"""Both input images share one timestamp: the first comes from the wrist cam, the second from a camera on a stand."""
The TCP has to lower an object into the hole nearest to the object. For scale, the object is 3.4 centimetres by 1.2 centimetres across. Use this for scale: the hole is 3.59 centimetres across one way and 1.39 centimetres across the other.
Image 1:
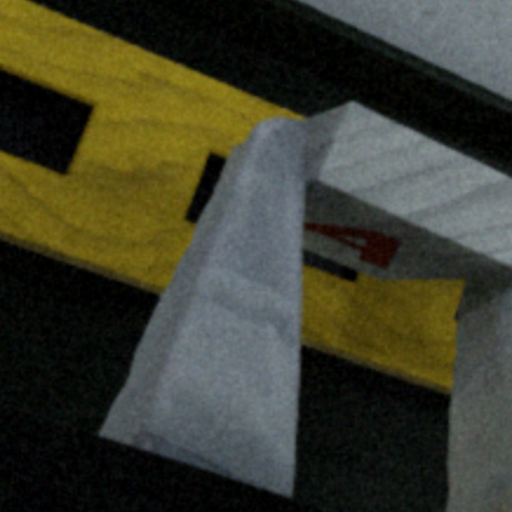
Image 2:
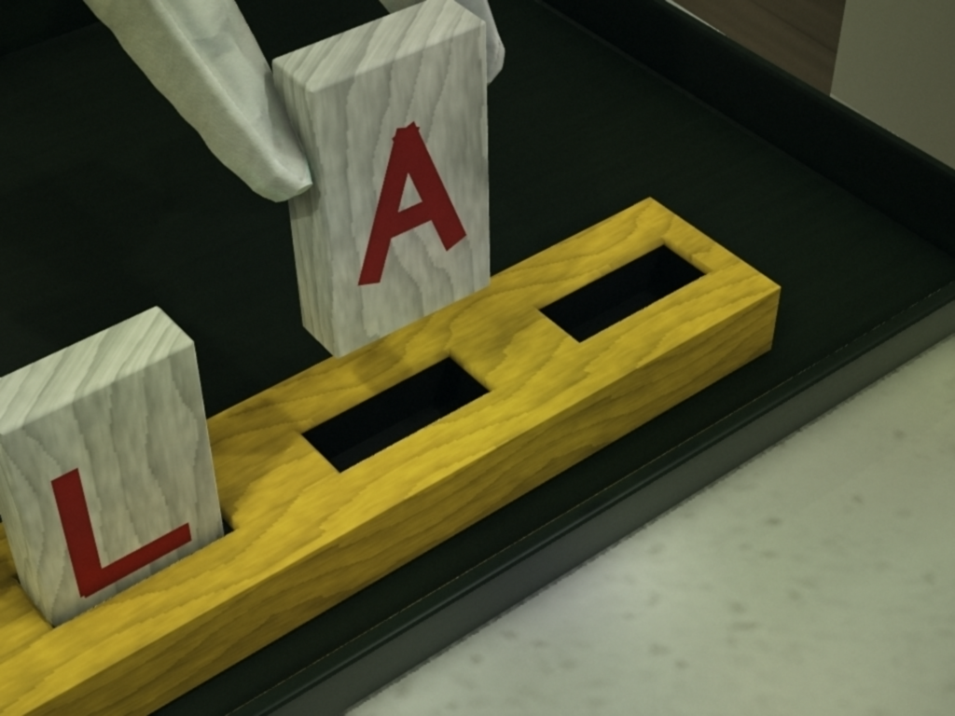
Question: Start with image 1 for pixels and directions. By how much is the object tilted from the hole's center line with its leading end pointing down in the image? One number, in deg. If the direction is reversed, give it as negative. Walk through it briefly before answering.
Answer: Leading end at [308, 213]
50 mm back along its center line: [426, 194]
If it were straight, that would be at [422, 189]
The difference has a component of 5.6 px down in the image
At about 7.24 px/mm, that's 5.6 / 7.24 = 0.8 mm
Its back end leans asin(0.8 / 50) = 1° that way, so its leading end points up in the image
So: -1

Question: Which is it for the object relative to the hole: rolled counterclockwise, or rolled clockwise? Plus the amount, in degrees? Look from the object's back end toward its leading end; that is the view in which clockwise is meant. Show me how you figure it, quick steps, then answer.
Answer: Across its leading end, its midline runs from [296, 246] to [321, 182]
Matched to the hole, that would run from [297, 246] to [320, 181]
So it's rolled about 2° clockwise
So: Clockwise, 2°

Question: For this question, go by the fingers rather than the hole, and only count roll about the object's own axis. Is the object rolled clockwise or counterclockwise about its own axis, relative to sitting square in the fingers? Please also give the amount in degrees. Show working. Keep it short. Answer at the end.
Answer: Across its leading end, its midline runs from [296, 246] to [321, 182]
Square in the fingers, that would run from [296, 246] to [321, 182]
So it's rolled about 0°
So: 0°

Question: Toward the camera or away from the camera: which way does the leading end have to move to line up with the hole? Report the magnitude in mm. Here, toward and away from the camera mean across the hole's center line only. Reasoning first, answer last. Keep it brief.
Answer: Image 1: leading end at [308, 213], hole at [285, 218]
Image 2: leading end at [398, 306], hole at [396, 408]
Let g be the gap along the axis, d the offset away from image 1's camera, and s the offset downward in image 1
s ≈ 0.0 mm
In image 1 it looks 4.1 mm out along the axis: 0.3 g + 0.95 d = 4.1
In image 2 it looks 18.4 mm out along the axis: 0.72 g - 0.63 d + 0.28 s = 18.4
Solving: g = 23.0 mm, d = -2.9 mm
So: Away, 2.9 mm

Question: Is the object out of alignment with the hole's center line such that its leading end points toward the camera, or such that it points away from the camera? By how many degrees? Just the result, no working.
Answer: 0°
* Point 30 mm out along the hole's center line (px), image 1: [338, 207]
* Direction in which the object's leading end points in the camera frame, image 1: [-0.46, 0.11, 0.88]
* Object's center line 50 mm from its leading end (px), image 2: [382, 70]
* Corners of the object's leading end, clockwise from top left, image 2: [301, 327], [454, 255], [492, 287], [337, 362]
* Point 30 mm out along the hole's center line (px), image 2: [390, 286]
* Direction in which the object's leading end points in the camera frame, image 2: [0.02, 0.74, 0.67]
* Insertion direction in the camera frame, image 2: [0.00, 0.74, 0.67]
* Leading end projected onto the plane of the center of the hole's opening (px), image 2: [402, 398]
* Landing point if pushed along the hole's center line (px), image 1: [271, 222]
